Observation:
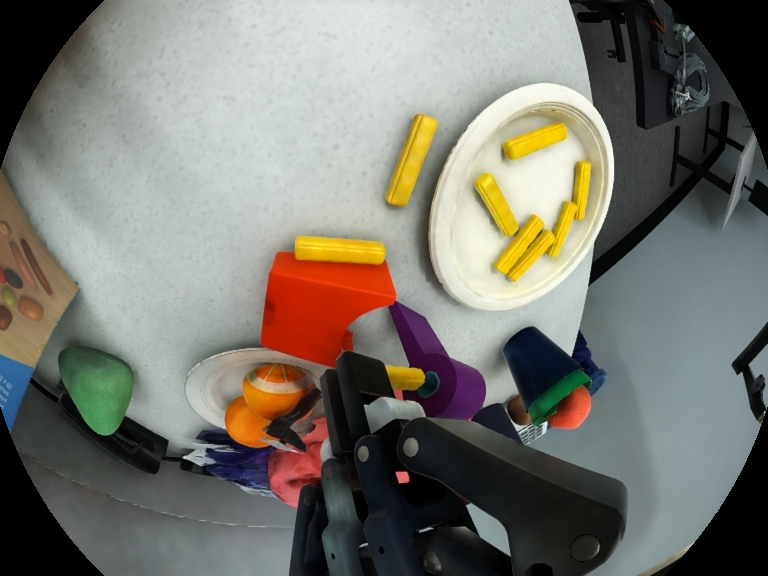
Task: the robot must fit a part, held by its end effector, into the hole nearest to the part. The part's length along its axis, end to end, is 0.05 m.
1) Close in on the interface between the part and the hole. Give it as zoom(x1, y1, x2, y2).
zoom(350, 330, 450, 430)
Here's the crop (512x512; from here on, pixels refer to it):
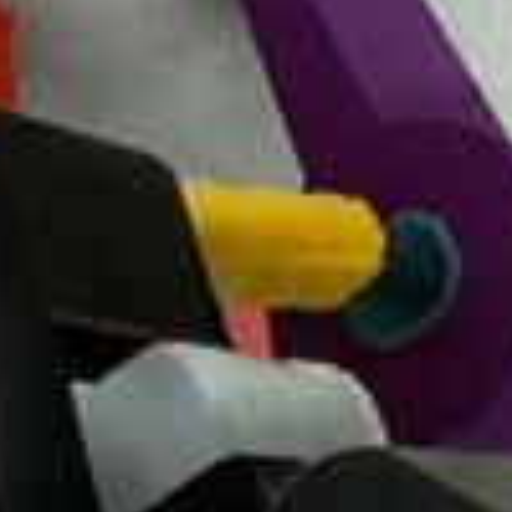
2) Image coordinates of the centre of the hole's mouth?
[397, 280]
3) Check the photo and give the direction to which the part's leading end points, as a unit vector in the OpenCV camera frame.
[0.68, 0.27, 0.68]
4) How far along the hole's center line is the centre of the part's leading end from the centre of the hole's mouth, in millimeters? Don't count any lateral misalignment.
8.0 mm
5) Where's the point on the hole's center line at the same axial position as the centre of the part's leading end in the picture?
[354, 268]
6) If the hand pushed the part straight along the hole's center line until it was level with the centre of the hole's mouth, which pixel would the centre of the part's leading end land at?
[389, 264]
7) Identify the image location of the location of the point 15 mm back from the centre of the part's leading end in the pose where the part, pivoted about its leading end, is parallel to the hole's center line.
[256, 225]
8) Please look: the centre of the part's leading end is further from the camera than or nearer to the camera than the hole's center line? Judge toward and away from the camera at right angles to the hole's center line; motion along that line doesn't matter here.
Further
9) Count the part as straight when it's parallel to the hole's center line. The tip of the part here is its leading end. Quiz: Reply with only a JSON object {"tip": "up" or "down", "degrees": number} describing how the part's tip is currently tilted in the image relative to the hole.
{"tip": "up", "degrees": 9}
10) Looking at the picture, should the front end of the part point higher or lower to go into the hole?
lower
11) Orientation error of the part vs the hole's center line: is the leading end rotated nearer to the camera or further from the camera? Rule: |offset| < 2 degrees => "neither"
Further
